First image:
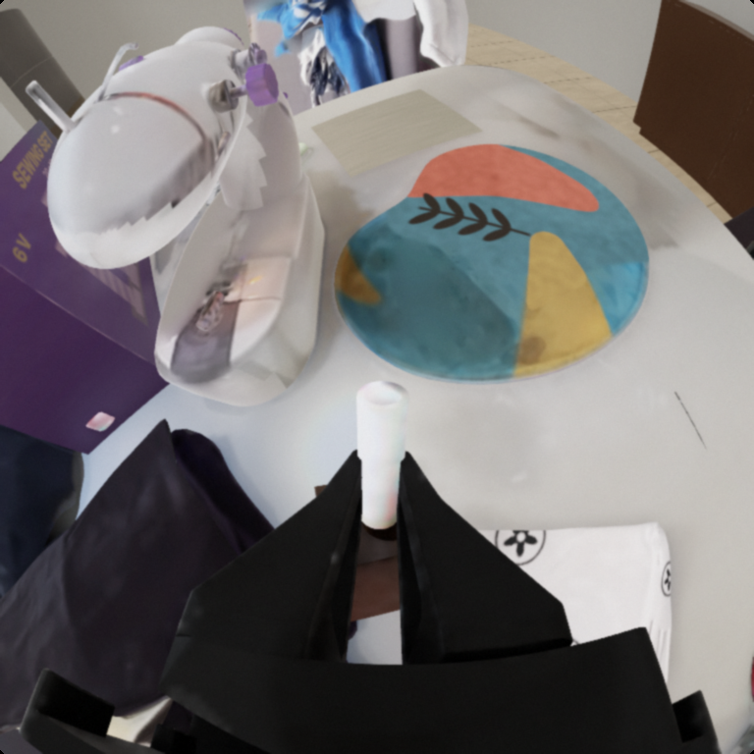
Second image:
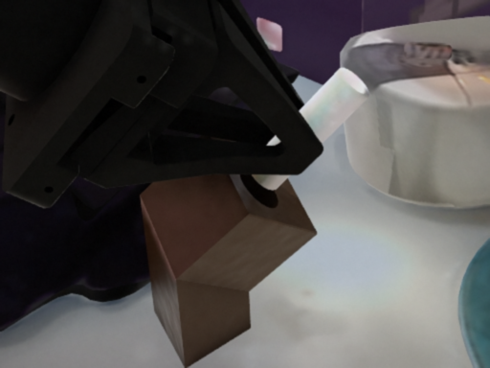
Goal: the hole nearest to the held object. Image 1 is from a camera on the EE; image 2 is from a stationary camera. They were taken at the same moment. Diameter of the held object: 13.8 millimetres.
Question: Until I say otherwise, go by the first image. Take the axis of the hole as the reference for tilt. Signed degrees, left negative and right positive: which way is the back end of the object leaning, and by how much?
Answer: +2°
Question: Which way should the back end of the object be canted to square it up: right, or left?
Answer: It should be canted left.
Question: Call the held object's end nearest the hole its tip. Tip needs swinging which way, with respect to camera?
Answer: Toward the camera.
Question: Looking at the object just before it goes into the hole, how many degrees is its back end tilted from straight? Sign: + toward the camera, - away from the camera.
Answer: +5°
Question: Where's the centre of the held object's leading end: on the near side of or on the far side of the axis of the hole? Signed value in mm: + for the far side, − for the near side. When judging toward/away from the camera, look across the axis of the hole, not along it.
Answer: 0
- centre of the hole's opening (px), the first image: (389, 520)
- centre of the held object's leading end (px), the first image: (379, 514)
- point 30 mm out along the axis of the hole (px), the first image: (390, 453)
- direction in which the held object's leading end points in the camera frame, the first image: [-0.02, 0.87, 0.50]
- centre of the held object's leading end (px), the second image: (262, 176)
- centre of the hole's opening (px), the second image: (259, 187)
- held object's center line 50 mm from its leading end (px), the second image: (354, 82)
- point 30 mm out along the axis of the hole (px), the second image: (317, 134)
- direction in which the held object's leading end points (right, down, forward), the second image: [-0.61, 0.63, 0.47]
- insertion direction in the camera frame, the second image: [-0.68, 0.62, 0.40]
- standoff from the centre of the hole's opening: 3 mm
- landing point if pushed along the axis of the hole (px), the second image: (257, 180)
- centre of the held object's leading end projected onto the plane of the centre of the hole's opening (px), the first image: (379, 519)
